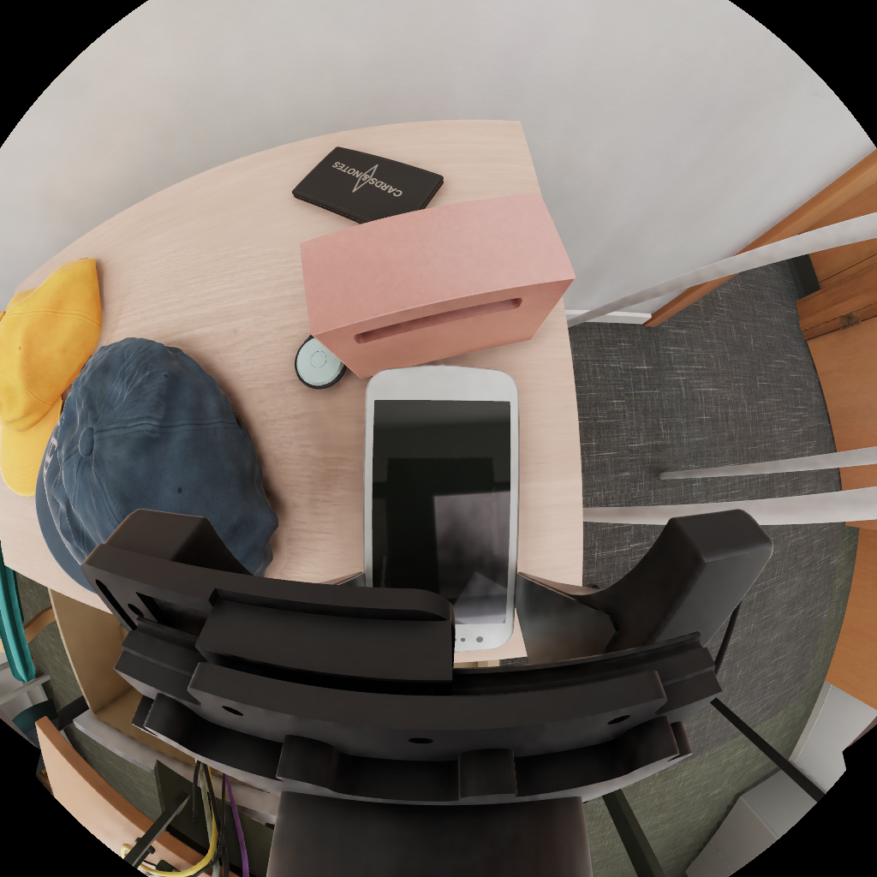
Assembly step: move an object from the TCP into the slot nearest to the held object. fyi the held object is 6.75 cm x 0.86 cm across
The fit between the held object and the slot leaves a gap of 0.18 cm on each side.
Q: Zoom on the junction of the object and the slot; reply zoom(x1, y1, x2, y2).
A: zoom(130, 230, 540, 640)
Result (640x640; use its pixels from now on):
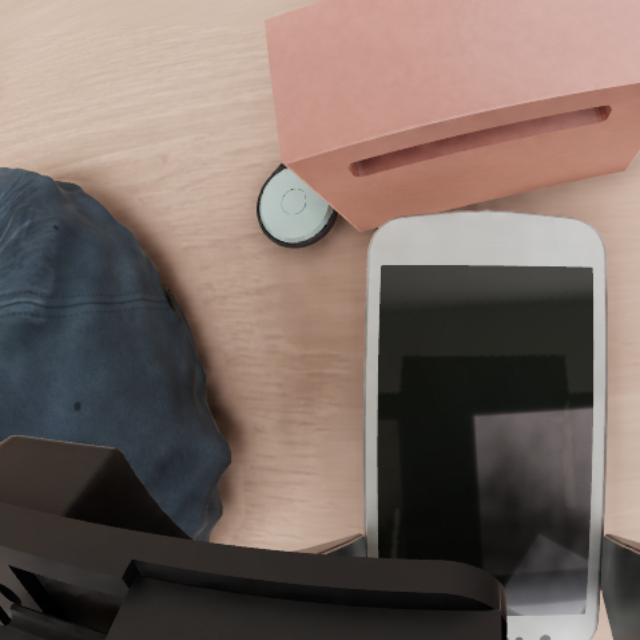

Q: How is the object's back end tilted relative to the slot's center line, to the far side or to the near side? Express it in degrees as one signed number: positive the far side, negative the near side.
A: -3

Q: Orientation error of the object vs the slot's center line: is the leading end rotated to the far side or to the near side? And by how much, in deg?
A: Far side, 3°

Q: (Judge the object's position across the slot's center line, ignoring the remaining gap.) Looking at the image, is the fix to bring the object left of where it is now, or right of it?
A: The fix is to bring it right.

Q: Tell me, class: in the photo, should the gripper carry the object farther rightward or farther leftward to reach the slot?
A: It should carry it farther rightward.

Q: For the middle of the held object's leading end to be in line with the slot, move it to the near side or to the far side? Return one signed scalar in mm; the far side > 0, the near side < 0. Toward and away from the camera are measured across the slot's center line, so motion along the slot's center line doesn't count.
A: -17

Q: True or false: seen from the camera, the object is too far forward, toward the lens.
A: False

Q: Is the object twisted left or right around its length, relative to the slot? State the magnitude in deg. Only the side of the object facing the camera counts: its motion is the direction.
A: Right, 1°

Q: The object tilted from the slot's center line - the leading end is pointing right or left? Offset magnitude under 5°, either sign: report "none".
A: Right
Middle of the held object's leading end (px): (487, 211)
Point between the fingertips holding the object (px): (479, 548)
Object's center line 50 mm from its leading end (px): (485, 388)
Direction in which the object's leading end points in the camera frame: [0.01, -1.00, 0.09]
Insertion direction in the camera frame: [-0.23, -0.97, 0.05]
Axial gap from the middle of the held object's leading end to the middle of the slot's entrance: 15 mm
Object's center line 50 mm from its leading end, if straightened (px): (529, 383)
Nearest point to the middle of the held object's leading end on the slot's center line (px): (495, 192)
